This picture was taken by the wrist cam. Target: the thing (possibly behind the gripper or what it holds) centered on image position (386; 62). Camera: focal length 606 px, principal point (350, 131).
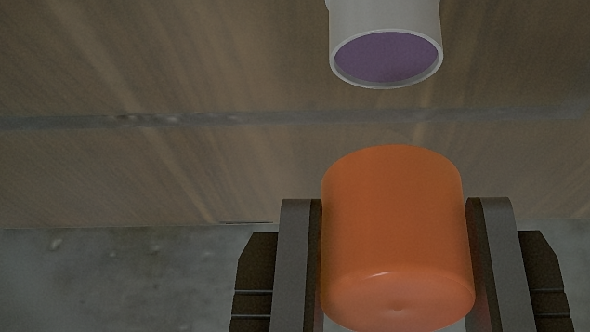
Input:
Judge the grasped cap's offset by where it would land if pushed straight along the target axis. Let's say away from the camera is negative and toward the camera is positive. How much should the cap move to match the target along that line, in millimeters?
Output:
-1.8 mm

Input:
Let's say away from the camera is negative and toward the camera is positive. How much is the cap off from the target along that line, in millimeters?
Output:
+1.8 mm

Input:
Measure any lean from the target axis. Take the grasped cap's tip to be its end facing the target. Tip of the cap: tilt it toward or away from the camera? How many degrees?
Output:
Toward, 15°

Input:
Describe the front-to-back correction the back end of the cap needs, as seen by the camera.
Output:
Leaning away from the camera
